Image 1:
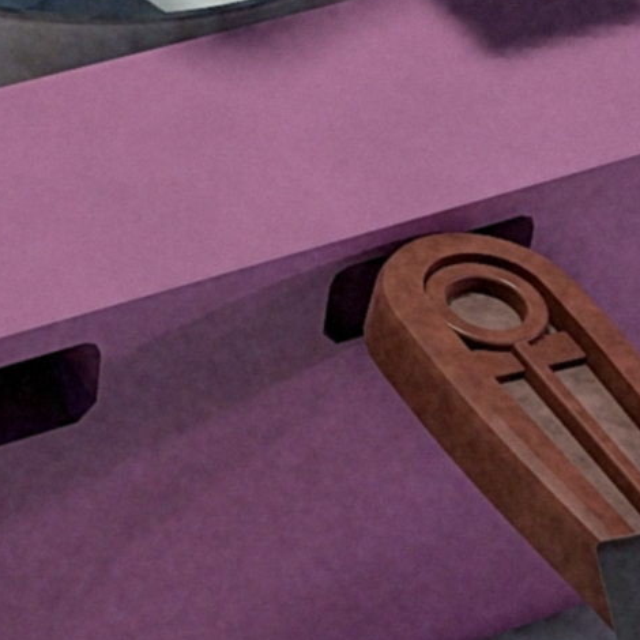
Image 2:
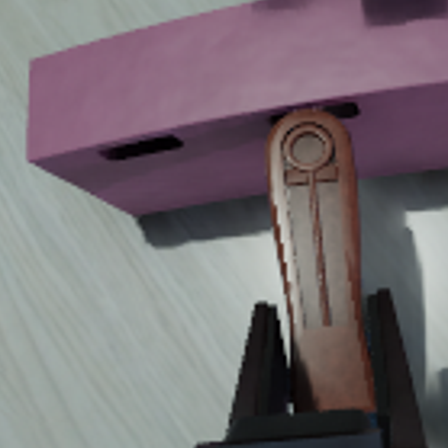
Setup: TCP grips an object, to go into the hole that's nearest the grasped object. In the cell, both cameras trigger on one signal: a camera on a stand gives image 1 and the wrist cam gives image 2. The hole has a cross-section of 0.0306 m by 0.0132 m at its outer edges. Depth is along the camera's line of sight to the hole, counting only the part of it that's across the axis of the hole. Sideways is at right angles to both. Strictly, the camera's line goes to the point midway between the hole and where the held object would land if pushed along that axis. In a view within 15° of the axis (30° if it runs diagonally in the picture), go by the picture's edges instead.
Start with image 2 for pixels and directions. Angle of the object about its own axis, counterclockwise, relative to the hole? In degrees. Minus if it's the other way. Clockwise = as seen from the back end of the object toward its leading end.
-6.8
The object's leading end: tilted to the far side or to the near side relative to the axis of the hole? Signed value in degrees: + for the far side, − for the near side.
0.3
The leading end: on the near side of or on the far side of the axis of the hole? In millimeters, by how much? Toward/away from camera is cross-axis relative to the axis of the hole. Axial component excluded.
Near side, 3.6 mm
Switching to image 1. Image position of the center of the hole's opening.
[429, 279]
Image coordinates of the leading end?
[421, 260]
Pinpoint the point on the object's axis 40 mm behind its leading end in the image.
[592, 461]
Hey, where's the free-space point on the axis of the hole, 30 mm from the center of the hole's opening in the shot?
[554, 428]
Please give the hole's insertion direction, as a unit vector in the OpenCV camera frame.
[-0.52, -0.60, 0.61]
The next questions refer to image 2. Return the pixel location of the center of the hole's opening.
[313, 116]
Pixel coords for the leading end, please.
[305, 113]
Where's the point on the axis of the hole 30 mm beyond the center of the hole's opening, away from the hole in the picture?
[322, 200]
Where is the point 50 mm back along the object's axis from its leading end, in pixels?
[320, 259]
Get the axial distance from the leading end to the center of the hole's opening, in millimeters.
0.2 mm
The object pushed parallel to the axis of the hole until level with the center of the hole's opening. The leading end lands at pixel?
[305, 112]
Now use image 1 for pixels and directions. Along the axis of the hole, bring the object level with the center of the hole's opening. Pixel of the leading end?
[420, 259]
